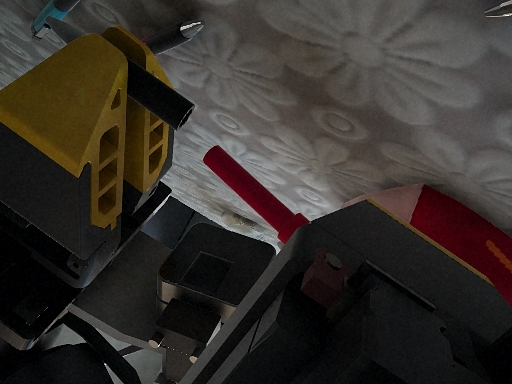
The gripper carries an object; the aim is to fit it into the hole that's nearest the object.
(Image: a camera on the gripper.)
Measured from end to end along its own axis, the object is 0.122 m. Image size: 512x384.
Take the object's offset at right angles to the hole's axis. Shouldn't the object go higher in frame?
Yes
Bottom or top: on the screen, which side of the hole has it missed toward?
bottom
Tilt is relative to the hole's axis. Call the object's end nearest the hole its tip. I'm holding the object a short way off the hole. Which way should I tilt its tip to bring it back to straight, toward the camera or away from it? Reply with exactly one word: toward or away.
toward
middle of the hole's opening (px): (186, 118)
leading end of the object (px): (211, 154)
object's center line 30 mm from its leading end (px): (277, 214)
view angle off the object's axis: 67°
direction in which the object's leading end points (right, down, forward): [-0.71, -0.65, 0.28]
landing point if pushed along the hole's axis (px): (176, 129)
